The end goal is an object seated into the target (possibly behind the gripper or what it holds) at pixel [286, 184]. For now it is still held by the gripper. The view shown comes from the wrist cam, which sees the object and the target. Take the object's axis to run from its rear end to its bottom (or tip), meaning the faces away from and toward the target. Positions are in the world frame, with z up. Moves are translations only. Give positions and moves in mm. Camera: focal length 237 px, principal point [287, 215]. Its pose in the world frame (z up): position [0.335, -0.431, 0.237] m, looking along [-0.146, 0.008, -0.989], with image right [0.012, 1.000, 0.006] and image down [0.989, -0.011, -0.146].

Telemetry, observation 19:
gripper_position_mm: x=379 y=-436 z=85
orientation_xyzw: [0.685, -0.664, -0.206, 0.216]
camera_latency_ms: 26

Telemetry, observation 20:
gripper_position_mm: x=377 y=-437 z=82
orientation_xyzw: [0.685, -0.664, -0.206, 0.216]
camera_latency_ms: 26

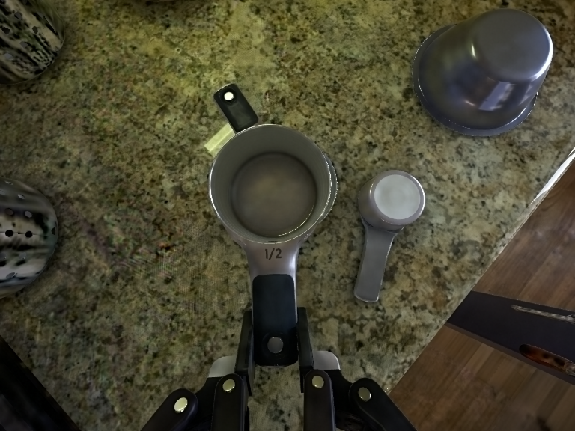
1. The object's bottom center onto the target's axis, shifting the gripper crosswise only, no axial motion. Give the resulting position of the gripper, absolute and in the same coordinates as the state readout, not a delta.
x=363 y=-427 z=82

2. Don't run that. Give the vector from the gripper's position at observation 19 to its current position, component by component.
x=-2 y=-1 z=-3
